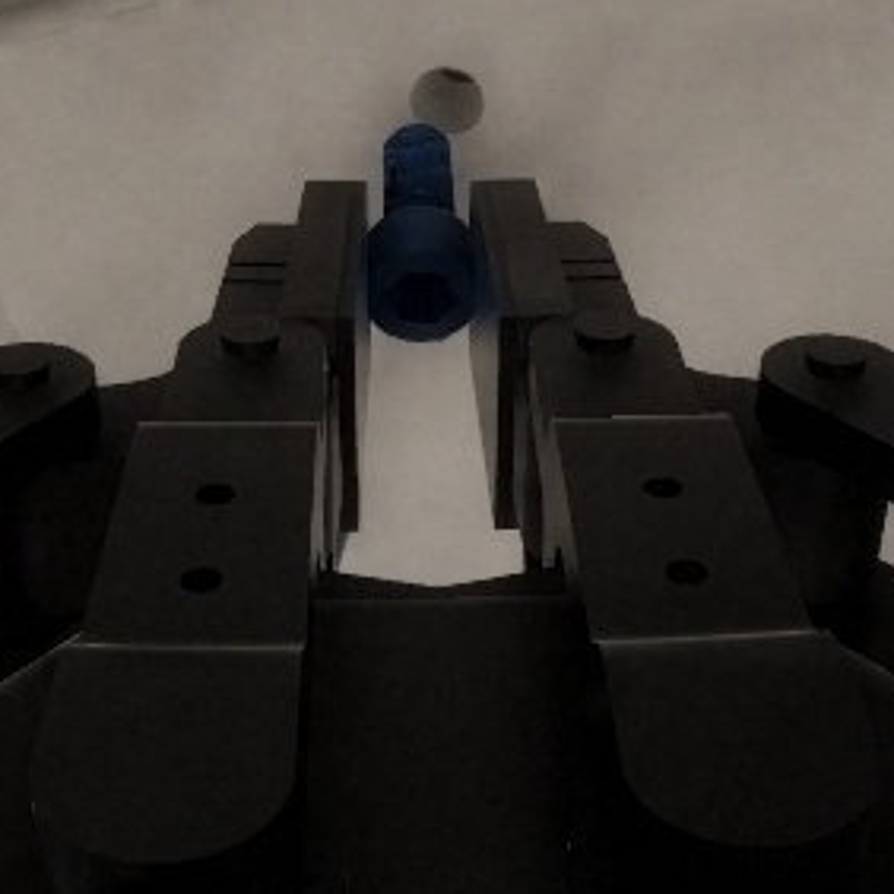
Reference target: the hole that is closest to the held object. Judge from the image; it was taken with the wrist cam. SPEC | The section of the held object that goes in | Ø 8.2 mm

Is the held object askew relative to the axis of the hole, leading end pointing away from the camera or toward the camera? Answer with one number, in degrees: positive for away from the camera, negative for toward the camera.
0
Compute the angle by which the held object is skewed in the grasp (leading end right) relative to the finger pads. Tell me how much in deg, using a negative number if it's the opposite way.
0
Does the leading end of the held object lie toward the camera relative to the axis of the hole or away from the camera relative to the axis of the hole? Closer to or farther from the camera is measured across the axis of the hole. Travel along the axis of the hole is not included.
Away
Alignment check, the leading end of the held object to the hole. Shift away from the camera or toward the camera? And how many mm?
Toward, 5 mm
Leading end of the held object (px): (416, 149)
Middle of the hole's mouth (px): (446, 101)
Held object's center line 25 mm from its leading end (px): (420, 277)
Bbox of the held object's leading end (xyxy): [383, 121, 450, 177]
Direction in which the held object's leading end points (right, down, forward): [-0.02, -0.50, 0.87]
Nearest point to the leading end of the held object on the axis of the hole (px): (441, 118)
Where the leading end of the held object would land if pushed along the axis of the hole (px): (422, 132)
